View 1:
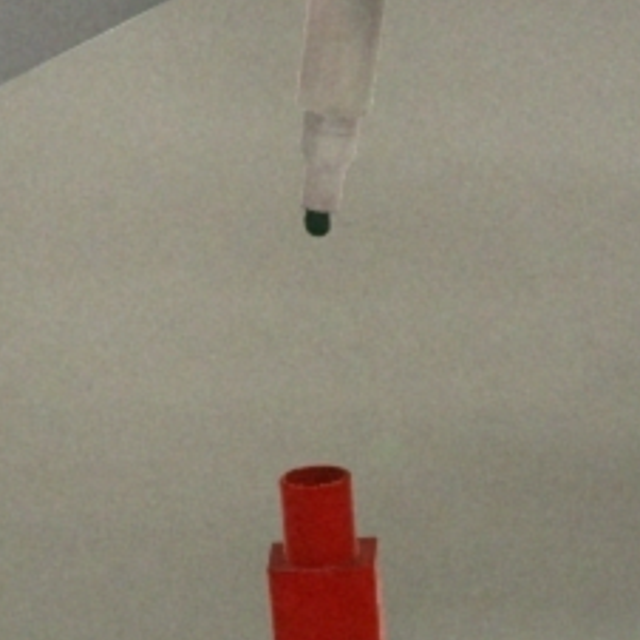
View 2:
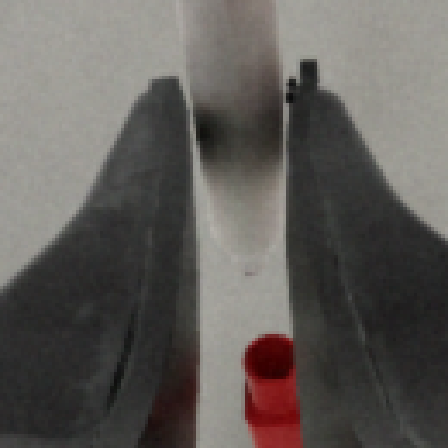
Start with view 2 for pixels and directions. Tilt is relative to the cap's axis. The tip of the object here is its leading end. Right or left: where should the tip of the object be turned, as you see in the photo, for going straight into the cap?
right
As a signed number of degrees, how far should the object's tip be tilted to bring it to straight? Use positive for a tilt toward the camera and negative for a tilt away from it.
+12.7°
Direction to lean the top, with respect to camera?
Away from the camera.
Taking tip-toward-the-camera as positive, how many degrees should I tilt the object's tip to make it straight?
12.7 degrees
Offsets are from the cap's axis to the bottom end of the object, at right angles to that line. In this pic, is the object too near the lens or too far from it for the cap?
Too near
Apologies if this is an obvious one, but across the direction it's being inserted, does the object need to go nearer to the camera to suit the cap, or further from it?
further
